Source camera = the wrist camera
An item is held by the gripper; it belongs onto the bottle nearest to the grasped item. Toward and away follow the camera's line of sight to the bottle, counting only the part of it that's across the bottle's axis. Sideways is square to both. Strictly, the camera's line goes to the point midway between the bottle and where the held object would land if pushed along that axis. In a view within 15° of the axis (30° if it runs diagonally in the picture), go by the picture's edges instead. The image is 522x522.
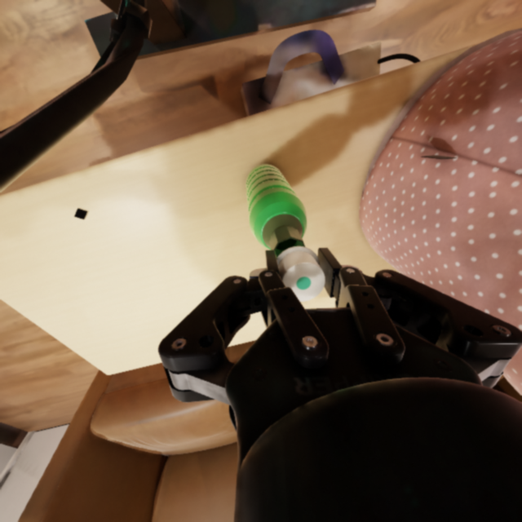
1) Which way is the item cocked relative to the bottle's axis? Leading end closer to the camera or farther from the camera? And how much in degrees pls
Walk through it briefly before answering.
If it were straight, the item would be seen about 39° from end-on
It's seen about 29° from end-on
Its rear end leans 39 - 29 = 10° closer to the camera, so its leading end points farther from the camera
Answer: farther, 10 degrees
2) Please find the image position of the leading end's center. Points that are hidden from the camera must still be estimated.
[296, 267]
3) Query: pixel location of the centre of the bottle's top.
[289, 252]
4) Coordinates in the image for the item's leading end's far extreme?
[303, 286]
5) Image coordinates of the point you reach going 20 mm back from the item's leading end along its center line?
[302, 280]
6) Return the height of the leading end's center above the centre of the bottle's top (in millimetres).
19.2 mm
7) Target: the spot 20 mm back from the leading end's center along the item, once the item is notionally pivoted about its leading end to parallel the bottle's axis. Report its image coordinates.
[302, 285]
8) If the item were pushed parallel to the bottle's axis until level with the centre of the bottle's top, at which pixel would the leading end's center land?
[291, 254]
